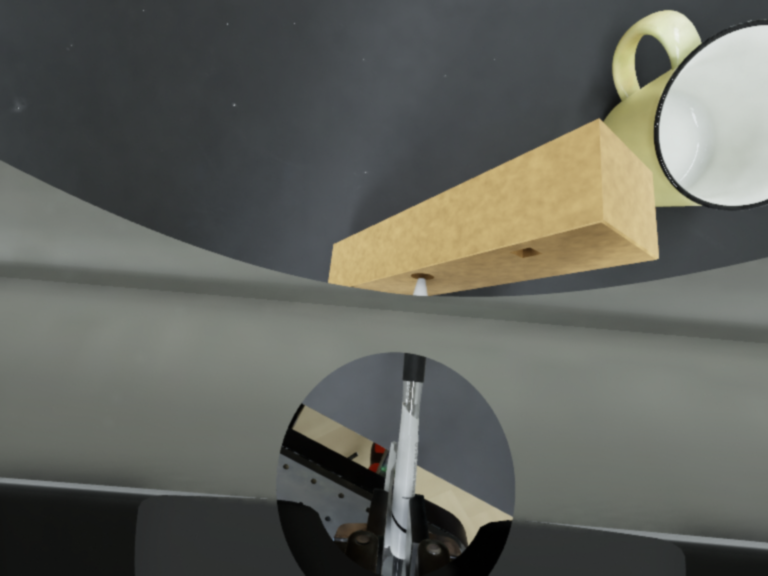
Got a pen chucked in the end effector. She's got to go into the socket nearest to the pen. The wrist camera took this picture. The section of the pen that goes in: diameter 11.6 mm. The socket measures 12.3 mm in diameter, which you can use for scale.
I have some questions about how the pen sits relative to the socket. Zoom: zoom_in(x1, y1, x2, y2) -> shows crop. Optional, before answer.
zoom_in(360, 240, 460, 340)
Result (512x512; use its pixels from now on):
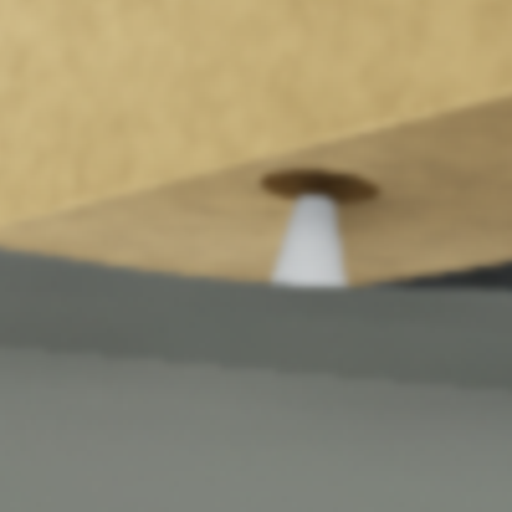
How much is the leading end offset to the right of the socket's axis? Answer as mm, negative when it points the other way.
-0.3
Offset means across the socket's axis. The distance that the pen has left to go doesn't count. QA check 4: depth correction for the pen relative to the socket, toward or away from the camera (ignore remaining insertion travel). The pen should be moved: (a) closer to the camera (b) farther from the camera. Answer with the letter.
a
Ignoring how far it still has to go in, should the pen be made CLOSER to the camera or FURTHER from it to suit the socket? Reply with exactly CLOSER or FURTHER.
CLOSER
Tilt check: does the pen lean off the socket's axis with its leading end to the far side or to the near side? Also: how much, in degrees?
Near side, 1°
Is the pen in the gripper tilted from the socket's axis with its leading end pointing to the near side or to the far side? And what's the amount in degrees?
Near side, 1°
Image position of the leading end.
(315, 199)
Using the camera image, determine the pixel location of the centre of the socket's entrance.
(319, 187)
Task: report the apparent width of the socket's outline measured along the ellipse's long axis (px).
120 px
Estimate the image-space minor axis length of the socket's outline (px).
32 px
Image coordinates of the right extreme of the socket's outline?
(379, 191)
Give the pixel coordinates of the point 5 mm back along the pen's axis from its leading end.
(311, 245)
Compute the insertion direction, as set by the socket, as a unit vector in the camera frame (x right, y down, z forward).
[0.10, -0.97, 0.23]
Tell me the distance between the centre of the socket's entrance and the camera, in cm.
18.9 cm
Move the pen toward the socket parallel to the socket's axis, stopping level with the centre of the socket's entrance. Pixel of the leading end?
(316, 195)
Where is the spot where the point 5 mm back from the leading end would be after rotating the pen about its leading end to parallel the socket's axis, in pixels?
(312, 245)
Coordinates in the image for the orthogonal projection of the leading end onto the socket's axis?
(319, 190)
